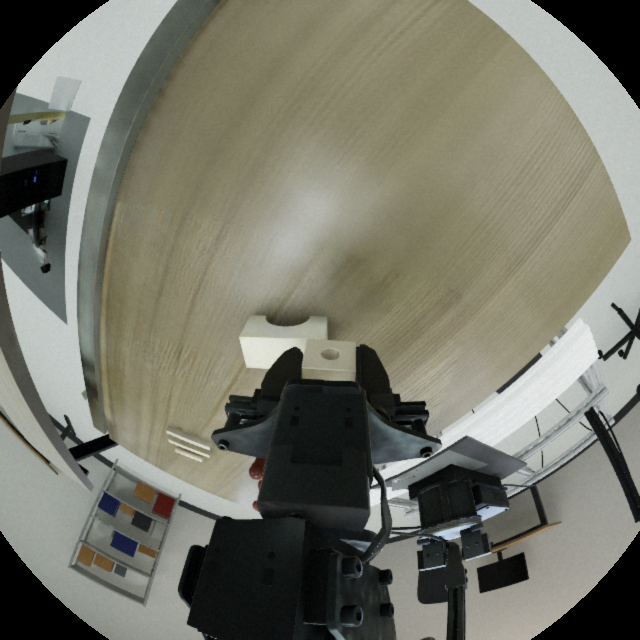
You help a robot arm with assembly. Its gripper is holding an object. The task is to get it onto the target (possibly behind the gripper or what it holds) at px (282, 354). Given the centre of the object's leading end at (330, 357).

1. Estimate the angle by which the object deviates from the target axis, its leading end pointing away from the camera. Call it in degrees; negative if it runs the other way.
3
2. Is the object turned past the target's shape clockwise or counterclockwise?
clockwise
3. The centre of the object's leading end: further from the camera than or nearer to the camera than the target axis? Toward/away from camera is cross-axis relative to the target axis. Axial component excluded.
nearer
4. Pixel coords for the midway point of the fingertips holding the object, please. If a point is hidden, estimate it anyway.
(329, 364)
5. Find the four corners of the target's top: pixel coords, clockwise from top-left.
(238, 336), (325, 339), (325, 371), (246, 367)
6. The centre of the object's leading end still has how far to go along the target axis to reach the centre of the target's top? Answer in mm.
11.2 mm
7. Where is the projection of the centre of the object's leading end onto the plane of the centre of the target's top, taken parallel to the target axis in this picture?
(330, 347)
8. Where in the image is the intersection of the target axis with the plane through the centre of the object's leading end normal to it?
(279, 365)
